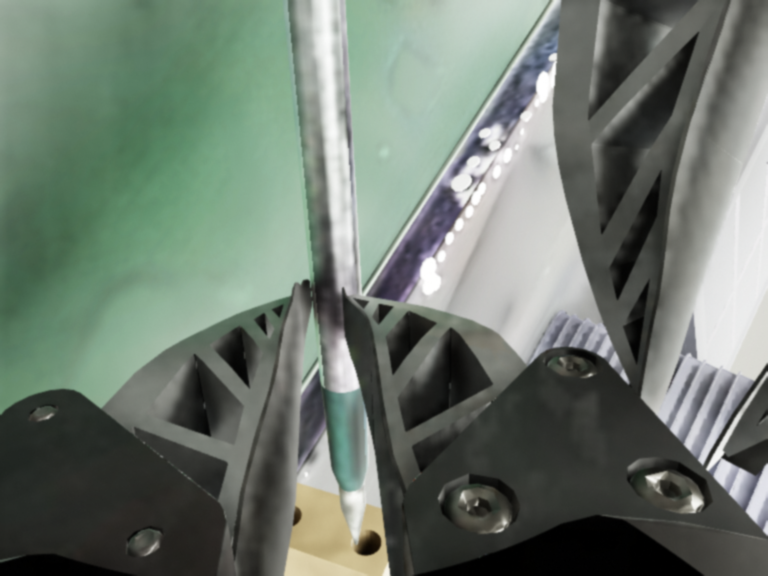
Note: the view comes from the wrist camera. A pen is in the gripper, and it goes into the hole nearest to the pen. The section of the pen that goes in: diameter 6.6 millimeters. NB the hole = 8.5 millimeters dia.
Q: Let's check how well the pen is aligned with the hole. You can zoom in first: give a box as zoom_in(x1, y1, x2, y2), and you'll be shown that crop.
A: zoom_in(280, 416, 440, 576)
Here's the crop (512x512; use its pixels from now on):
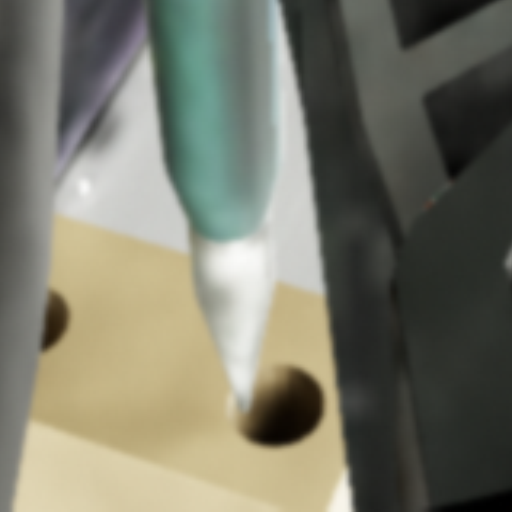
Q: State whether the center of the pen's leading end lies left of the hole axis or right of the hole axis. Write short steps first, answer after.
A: Leading end at (243, 407), hole at (276, 404)
Gap along the axis ≈ 2.0 mm
Pushed straight in, it lands at (244, 423)
Its miss has a component of 32.4 px left
Scale that way ≈ 11.55 px/mm
Offset = 32.4 / 11.55 = 2.8 mm
=> left
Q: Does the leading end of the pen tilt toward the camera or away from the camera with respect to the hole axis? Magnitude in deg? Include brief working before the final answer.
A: If it were straight, the pen would be seen about 39° from end-on
It's seen about 40° from end-on
Its rear end leans 40 - 39 = 1° away from the camera, so its leading end points toward the camera
=> 1° toward
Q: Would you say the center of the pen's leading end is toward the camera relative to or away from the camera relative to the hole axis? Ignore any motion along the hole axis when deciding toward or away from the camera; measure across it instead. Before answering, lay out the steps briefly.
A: Leading end at (243, 407), hole at (276, 404)
Gap along the axis ≈ 2.0 mm
Pushed straight in, it lands at (244, 423)
Its miss has a component of 16.7 px toward the camera
Scale that way ≈ 9.84 px/mm
Offset = 16.7 / 9.84 = 1.7 mm
=> toward
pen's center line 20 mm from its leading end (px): (230, 233)
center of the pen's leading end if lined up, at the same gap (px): (275, 388)
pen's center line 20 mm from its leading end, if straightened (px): (233, 235)
